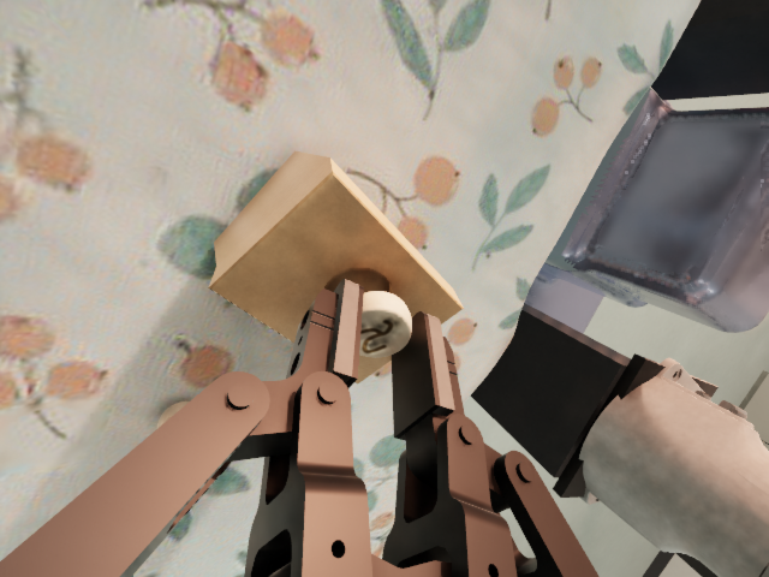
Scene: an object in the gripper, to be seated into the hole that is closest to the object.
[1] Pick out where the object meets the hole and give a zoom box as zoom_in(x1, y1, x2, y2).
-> zoom_in(290, 210, 470, 390)
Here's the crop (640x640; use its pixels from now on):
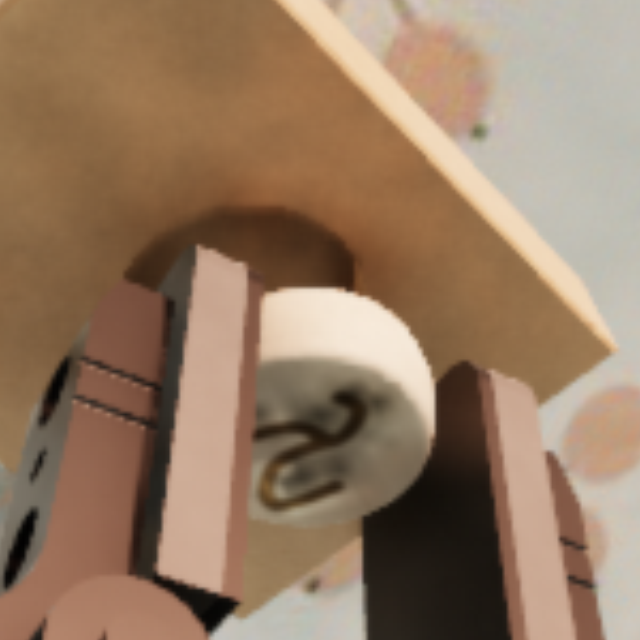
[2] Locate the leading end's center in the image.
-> [307, 375]
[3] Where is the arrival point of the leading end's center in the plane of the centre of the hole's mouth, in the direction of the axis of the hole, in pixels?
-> [290, 303]
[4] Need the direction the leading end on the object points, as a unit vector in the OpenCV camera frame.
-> [-0.05, -0.60, 0.80]
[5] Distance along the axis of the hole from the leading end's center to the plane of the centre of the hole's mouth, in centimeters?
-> 1.23 cm
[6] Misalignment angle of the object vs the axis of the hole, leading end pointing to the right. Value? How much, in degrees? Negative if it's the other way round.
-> 7
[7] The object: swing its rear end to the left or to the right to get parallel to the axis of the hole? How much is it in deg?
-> right, 7°
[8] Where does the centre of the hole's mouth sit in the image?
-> [242, 312]
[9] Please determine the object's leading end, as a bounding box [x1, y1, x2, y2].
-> [190, 282, 423, 460]
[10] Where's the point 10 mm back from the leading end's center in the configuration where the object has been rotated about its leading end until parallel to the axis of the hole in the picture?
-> [323, 442]
